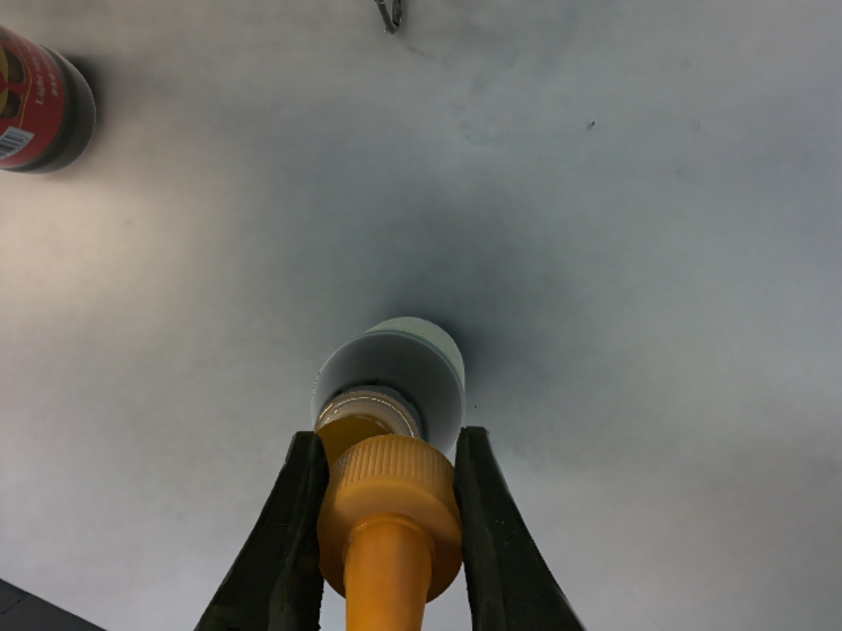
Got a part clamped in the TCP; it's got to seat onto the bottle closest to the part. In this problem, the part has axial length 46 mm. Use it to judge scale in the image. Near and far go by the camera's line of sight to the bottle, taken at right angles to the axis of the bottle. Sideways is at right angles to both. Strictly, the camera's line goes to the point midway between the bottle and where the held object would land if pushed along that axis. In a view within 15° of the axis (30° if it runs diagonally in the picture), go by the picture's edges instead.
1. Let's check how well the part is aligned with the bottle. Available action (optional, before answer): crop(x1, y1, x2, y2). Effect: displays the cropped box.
crop(260, 261, 630, 631)
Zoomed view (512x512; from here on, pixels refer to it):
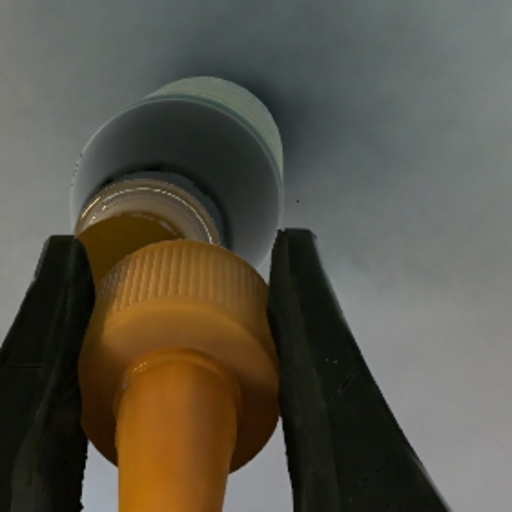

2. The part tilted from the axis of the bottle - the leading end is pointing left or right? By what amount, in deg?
Left, 8°

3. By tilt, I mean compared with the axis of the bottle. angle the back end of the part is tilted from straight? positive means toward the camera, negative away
-8°

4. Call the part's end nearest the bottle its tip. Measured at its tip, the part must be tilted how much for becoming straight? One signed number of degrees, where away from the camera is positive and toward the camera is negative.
+8°

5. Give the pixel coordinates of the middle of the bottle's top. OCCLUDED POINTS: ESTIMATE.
(128, 284)

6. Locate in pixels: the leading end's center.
(184, 324)

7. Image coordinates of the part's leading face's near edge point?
(223, 245)

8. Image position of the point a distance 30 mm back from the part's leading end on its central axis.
(174, 452)

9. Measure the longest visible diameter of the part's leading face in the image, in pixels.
189 px

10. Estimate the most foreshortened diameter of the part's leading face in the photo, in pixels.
168 px

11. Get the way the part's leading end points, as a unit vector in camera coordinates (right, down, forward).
[0.00, -0.25, 0.97]

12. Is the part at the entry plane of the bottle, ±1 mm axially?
No

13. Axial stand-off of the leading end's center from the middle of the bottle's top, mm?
14.4 mm

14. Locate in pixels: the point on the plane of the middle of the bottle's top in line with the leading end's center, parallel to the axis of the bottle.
(193, 295)

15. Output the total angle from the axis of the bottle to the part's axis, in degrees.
12°
